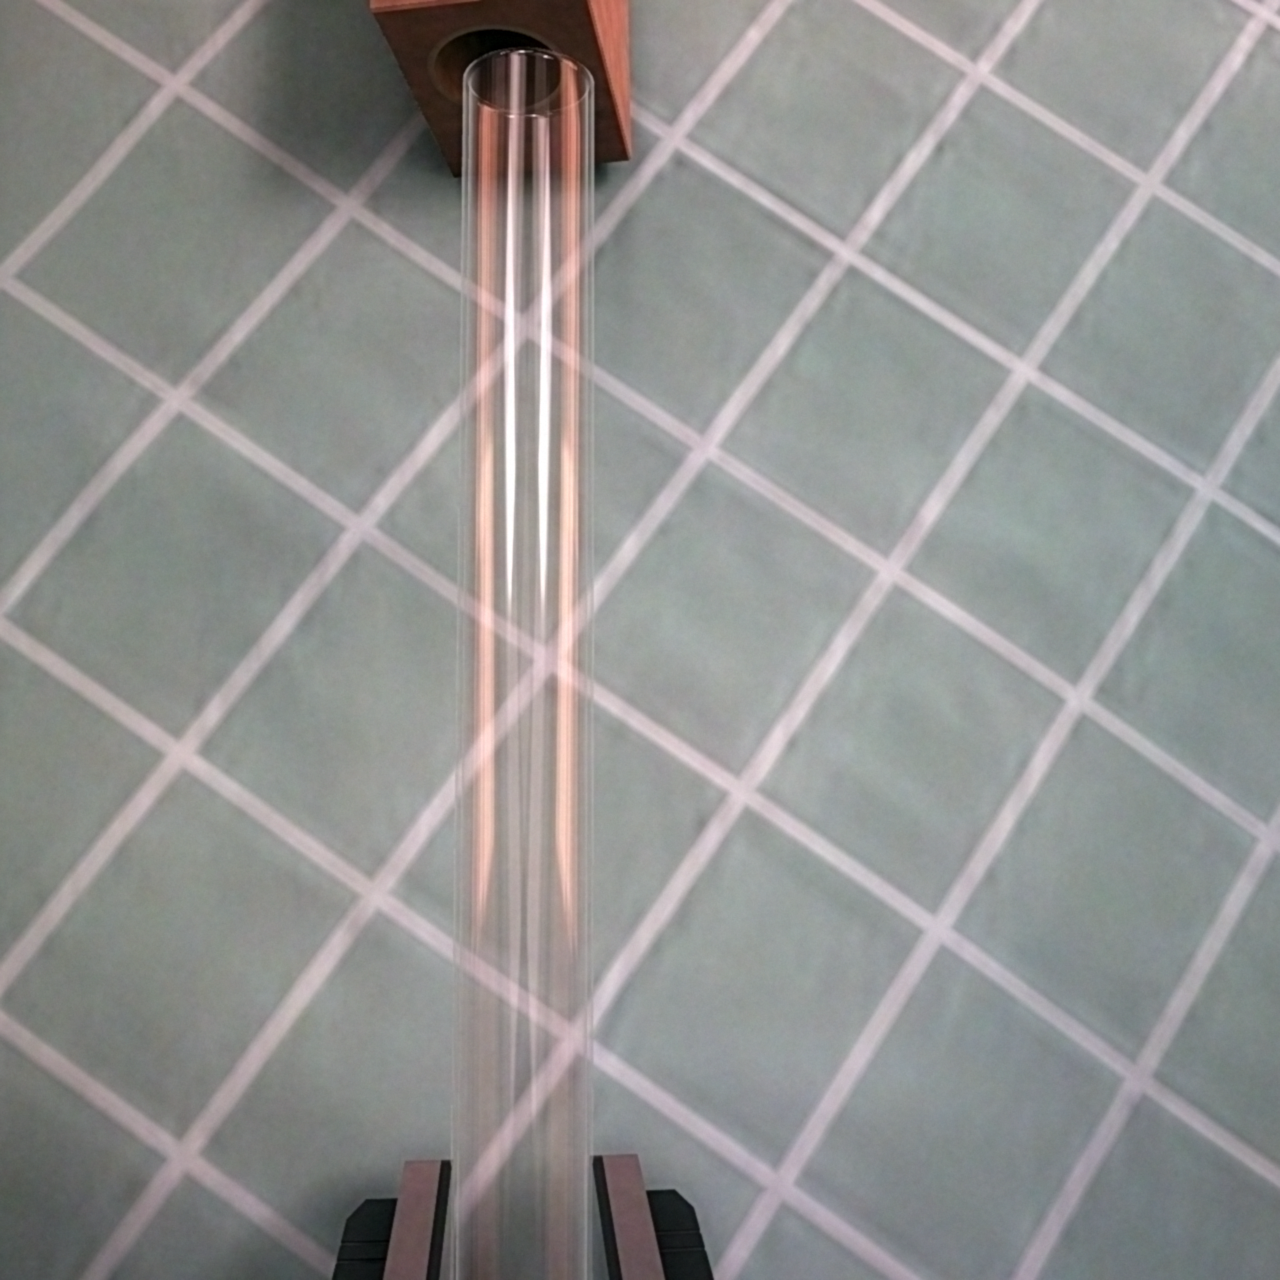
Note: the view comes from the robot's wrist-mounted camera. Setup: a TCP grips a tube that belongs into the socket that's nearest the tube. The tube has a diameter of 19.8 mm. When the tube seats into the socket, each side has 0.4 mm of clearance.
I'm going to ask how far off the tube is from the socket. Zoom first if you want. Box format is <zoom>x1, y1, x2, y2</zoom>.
<zoom>270, 0, 850, 580</zoom>
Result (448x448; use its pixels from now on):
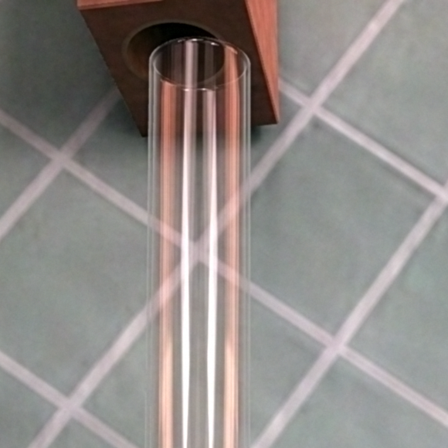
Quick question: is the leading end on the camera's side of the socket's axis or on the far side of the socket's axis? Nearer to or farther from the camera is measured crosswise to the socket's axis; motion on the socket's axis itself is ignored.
Camera's side
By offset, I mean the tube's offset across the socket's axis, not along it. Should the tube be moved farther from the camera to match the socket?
Yes
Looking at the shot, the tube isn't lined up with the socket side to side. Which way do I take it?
Left
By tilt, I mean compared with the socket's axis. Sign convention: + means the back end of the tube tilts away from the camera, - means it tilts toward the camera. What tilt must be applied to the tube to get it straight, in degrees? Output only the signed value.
-7
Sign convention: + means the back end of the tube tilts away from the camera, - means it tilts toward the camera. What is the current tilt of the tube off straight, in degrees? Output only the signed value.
+7
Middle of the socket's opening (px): [176, 55]
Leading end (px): [200, 62]
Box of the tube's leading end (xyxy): [149, 35, 250, 87]
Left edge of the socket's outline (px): [126, 53]
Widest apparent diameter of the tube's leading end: 100 px
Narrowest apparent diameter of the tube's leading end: 52 px
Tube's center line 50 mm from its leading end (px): [198, 309]
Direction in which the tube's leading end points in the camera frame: [0.00, -0.99, 0.11]
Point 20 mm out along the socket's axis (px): [176, 140]
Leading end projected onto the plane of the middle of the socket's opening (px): [199, 16]
